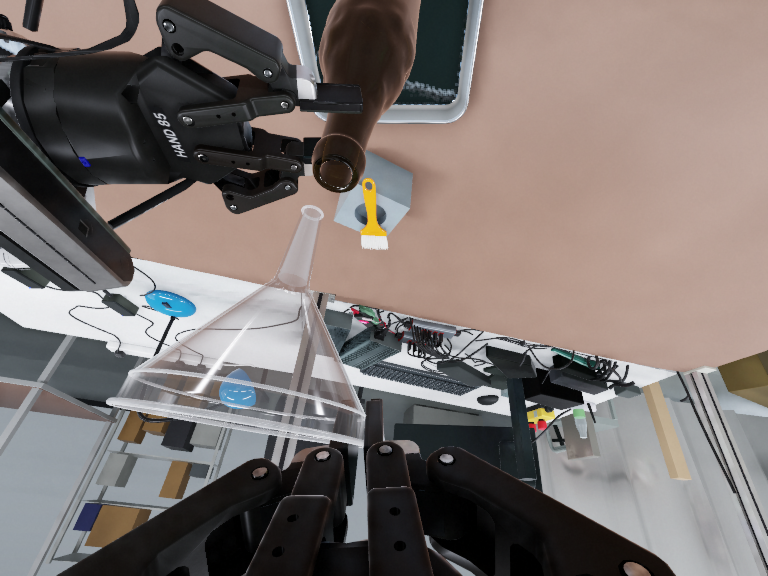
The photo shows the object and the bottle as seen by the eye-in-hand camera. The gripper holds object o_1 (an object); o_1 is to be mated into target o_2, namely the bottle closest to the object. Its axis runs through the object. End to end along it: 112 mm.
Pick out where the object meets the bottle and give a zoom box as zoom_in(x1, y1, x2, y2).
zoom_in(240, 160, 400, 320)
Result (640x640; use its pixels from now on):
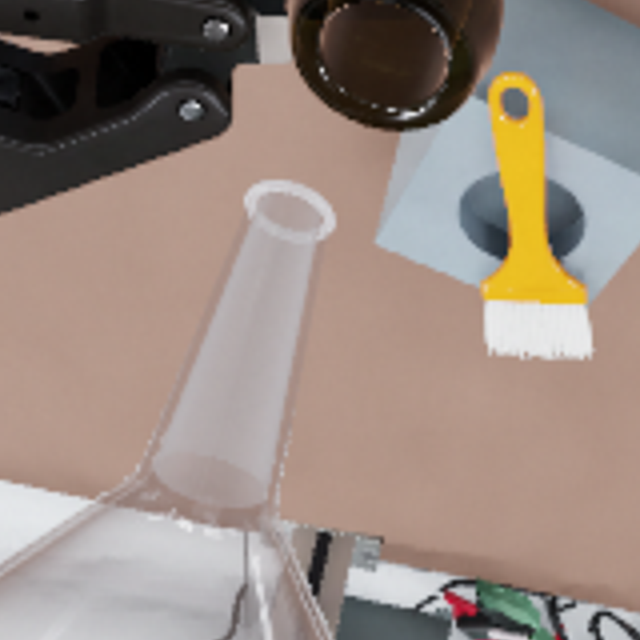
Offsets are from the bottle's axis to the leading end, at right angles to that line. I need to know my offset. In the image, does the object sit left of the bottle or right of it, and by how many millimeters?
Left of it, 7 mm
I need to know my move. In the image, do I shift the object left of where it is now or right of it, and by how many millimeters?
Right of it, 7 mm
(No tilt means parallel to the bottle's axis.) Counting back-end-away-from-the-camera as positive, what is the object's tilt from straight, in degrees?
7 degrees
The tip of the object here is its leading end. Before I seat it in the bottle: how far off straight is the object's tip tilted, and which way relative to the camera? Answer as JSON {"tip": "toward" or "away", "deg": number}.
{"tip": "toward", "deg": 7}
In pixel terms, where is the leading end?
(291, 207)
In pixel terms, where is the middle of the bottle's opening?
(382, 60)
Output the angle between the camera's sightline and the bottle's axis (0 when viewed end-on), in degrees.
41 deg
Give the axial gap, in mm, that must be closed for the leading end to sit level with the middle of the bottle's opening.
34 mm
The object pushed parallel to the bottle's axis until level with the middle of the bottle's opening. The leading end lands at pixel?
(339, 43)
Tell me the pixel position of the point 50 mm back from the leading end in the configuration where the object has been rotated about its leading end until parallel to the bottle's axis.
(201, 512)
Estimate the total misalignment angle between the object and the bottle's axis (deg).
7 deg
